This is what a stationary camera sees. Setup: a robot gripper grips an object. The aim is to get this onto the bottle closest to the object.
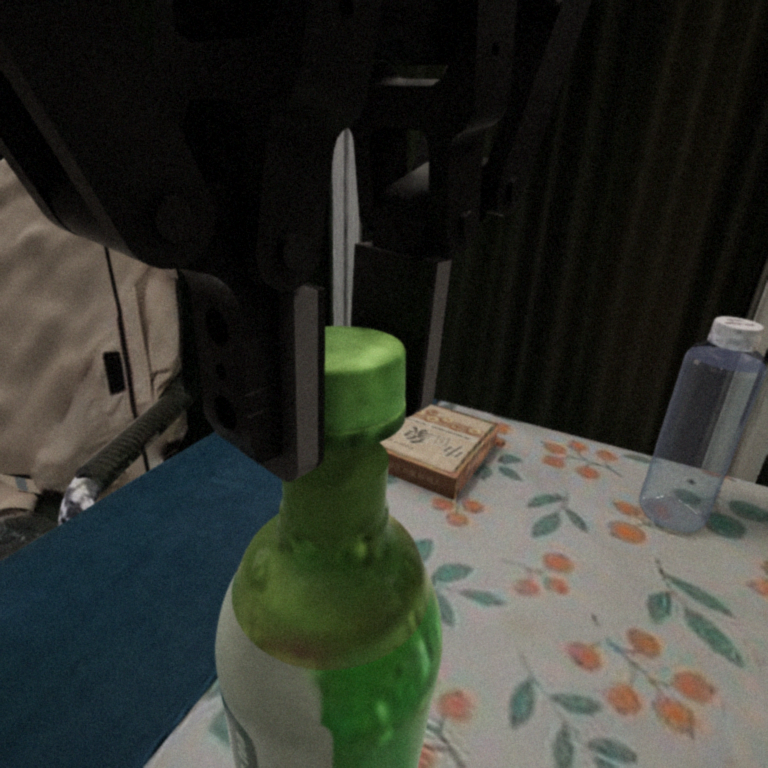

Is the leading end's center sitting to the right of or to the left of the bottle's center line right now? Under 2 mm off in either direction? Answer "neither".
neither
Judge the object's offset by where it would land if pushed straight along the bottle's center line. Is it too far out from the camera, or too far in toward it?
Too far in toward the camera, 2.0 mm.
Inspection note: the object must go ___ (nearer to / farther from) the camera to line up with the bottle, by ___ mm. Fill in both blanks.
Farther from, 2.0 mm
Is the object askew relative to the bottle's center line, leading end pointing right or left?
right
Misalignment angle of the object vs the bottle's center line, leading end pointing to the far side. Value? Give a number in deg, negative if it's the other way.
-3
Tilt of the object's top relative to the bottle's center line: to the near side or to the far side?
far side
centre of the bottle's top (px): [335, 456]
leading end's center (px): [337, 416]
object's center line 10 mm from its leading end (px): [336, 375]
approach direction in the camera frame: [-0.05, 0.90, 0.43]
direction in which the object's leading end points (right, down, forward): [-0.01, 0.92, 0.39]
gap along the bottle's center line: 11.8 mm
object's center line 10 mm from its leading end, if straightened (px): [338, 375]
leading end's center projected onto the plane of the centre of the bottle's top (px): [336, 460]
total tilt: 4 degrees
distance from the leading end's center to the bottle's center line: 2.0 mm
